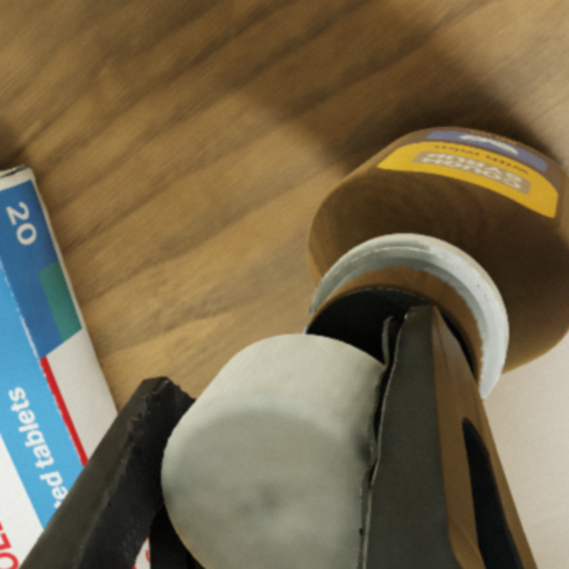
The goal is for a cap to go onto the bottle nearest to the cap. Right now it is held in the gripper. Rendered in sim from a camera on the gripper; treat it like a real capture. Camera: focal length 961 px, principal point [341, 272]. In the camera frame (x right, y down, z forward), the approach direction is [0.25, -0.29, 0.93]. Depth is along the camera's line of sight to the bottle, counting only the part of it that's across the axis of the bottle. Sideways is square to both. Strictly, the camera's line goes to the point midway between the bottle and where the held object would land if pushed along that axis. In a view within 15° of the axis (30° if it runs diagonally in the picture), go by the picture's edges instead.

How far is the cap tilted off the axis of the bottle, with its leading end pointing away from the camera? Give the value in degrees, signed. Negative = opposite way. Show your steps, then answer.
Leading end at [316, 440]
10 mm back along its center line: [290, 483]
If it were straight, that would be at [293, 477]
The difference has a component of 6.6 px further from the camera
At about 7.12 px/mm, that's 6.6 / 7.12 = 0.9 mm
Its tail end leans asin(0.9 / 10) = 5° that way, so its leading end points nearer to the camera
=> -5

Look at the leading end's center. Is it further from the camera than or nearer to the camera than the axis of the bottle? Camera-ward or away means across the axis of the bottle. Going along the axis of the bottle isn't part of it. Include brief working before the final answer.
Leading end at [316, 440], bottle at [384, 374]
Gap along the axis ≈ 9.1 mm
Pushed straight on, it lands at [333, 410]
Its miss has a component of 57.3 px further from the camera
Scale that way ≈ 6.57 px/mm
Offset = 57.3 / 6.57 = 8.7 mm
=> further

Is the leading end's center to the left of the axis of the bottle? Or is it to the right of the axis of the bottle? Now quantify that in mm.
left, 3.6 mm

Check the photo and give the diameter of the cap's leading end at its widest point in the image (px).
236 px

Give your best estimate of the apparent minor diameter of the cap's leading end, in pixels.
192 px

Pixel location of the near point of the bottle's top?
[429, 297]

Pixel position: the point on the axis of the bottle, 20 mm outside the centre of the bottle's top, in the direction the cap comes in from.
[349, 441]

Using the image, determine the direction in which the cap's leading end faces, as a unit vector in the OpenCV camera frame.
[0.28, -0.36, 0.89]
